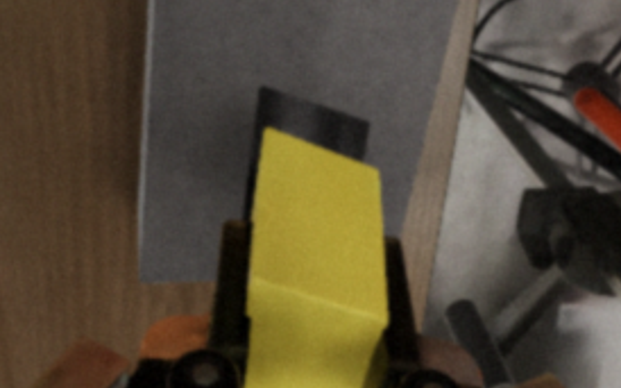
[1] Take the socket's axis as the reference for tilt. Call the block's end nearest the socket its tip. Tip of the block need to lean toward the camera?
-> No
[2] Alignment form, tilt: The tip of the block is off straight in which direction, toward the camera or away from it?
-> The tip is off straight by 7° toward the camera.
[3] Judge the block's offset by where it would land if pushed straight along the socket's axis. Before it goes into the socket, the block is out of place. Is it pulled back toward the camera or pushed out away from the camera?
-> Pulled back
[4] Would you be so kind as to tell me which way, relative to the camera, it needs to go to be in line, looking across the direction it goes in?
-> Away from the camera
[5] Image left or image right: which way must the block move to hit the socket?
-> Image right
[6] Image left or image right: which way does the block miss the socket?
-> Image left
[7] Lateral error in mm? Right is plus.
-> -1.1 mm
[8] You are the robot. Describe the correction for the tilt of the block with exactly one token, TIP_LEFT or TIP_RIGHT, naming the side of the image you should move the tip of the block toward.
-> TIP_LEFT
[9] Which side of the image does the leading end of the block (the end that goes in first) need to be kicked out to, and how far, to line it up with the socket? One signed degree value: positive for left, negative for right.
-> 13°
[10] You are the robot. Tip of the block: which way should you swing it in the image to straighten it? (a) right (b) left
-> b
